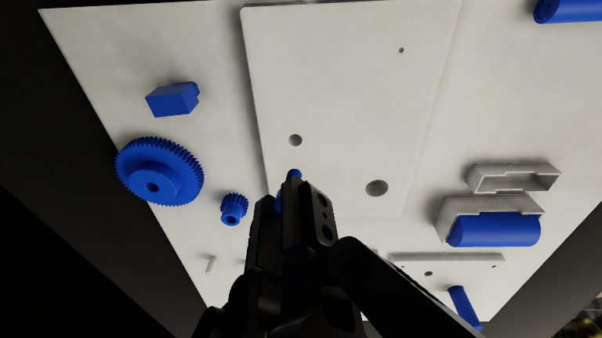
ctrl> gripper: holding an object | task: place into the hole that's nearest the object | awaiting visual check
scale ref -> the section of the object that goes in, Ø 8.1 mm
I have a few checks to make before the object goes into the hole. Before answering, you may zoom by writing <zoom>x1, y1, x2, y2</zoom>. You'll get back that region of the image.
<zoom>250, 110, 350, 210</zoom>
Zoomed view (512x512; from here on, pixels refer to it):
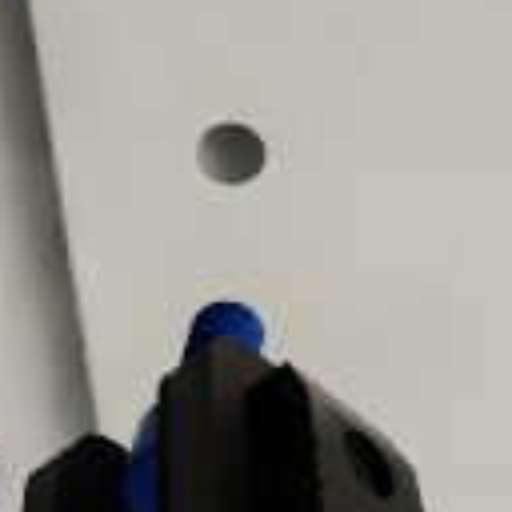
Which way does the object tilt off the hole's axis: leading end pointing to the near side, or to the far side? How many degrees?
Unclear from this view: somewhere between 12° to the near side and 16° to the far side. I'd look again from closer, or from another side.
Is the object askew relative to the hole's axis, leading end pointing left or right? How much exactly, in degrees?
Can't tell exactly from this view: probably between 5° left and 24° right. I'd look again from closer, or from another side.
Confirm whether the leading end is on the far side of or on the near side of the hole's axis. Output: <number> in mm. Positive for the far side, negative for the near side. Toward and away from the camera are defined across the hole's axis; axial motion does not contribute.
2
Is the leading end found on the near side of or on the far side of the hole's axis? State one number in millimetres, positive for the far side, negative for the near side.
2
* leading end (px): [227, 330]
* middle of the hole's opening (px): [230, 155]
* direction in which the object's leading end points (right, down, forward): [0.11, -0.52, 0.85]
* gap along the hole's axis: 33 mm
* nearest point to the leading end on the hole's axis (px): [217, 314]
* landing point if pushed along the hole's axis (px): [238, 170]
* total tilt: 8°
